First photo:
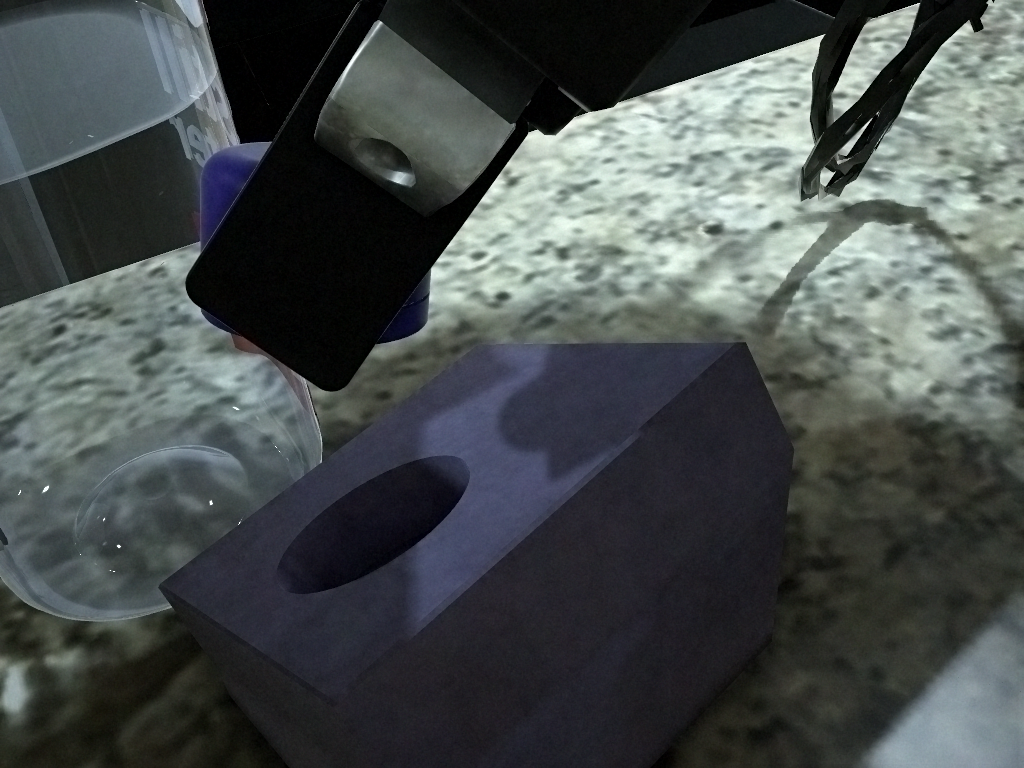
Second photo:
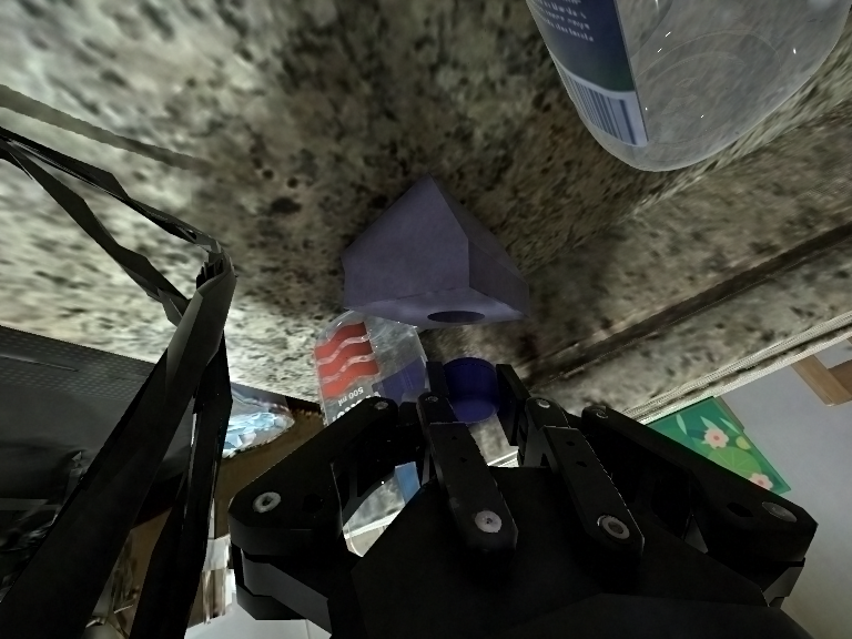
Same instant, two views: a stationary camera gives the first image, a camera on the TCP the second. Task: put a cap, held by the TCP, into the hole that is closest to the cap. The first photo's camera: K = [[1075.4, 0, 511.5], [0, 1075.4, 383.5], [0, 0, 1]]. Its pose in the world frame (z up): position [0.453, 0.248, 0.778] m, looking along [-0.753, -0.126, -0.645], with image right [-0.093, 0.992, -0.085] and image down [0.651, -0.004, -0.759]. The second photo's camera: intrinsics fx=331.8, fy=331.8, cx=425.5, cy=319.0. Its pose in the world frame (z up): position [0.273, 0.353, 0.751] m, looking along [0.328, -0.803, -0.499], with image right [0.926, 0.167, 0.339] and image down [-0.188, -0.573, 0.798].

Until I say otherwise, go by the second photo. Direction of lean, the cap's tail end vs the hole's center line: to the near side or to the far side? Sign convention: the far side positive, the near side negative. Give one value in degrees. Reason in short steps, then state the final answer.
If it were straight, the cap would be seen about 88° from end-on
It's seen about 56° from end-on
Its tail end leans 88 - 56 = 32° to the near side, so its leading end points to the far side
Answer: -32

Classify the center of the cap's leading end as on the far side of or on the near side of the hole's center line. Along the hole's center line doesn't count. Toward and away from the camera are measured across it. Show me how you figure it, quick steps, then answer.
The second photo: leading end at (466, 374), hole at (455, 317)
The first photo: leading end at (316, 313), hole at (372, 520)
Let g be the gap along the axis, d the offset away from the second photo's camera, and s the offset to the right in the second photo
s ≈ 5.4 mm
In the second photo it looks 29.1 mm out along the axis: 0.98 g + 0.2 d = 29.1
In the first photo it looks 8.0 mm across the axis (right is positive): -0.98 d - 0.2 s = 8.0
Solving: g = 31.6 mm, d = -9.3 mm
Answer: Near side

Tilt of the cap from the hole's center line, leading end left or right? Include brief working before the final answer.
Leading end at (466, 374)
20 mm back along its center line: (470, 410)
If it were straight, that would be at (467, 415)
The difference has a component of 2.2 px right
At about 2.09 px/mm, that's 2.2 / 2.09 = 1.1 mm
Its tail end leans asin(1.1 / 20) = 3° that way, so its leading end points left
Answer: Left
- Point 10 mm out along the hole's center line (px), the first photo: (338, 465)
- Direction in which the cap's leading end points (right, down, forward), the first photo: [-0.09, 0.94, 0.33]
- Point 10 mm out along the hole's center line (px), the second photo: (456, 335)
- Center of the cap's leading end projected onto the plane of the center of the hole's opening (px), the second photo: (465, 313)
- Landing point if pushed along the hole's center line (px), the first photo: (431, 504)

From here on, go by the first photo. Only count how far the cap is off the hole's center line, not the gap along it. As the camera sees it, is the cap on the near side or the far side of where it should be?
the near side

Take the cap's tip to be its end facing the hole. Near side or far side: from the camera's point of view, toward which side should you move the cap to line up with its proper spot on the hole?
Far side
